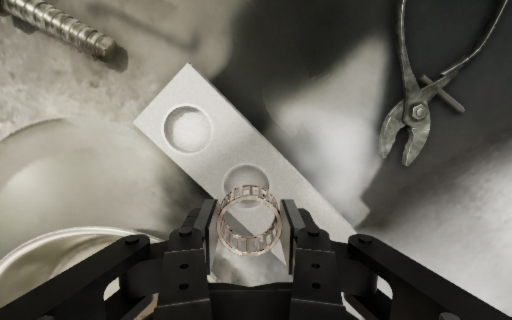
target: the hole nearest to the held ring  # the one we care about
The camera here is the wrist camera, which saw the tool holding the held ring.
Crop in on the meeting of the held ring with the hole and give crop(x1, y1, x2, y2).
crop(160, 100, 330, 270)
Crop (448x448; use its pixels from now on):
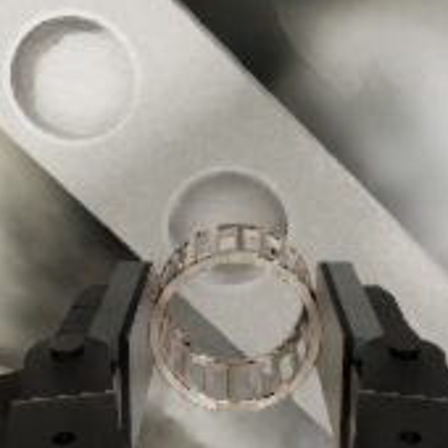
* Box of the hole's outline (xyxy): [168, 171, 287, 285]

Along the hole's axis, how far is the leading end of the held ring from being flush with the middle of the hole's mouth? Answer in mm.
Hard to tell from this far: probably 68 to 94 mm. A closer look would settle it.
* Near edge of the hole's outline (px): [231, 171]
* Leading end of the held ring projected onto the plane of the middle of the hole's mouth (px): [239, 197]

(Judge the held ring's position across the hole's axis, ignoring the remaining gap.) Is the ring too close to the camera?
Yes.
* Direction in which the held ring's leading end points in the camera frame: [-0.02, -0.22, 0.98]
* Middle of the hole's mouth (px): [228, 229]

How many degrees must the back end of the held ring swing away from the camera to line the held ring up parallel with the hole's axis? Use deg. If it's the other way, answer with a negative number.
0
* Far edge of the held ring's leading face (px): [231, 369]
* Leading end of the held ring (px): [235, 297]
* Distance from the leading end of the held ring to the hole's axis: 11.1 mm
